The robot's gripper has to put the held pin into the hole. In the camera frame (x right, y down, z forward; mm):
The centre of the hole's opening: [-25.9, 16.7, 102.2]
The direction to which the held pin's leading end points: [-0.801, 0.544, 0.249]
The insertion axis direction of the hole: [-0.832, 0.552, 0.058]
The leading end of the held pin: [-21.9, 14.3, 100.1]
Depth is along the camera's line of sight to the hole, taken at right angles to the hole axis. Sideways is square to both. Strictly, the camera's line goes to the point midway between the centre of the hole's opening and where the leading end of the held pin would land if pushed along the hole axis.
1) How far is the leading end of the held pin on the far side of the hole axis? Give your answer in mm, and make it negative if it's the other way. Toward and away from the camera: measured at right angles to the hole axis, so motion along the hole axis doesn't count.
-1.9
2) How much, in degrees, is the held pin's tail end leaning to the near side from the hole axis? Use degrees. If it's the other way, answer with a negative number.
11
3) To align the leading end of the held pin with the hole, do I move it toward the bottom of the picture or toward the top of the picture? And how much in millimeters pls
Up, 0.3 mm
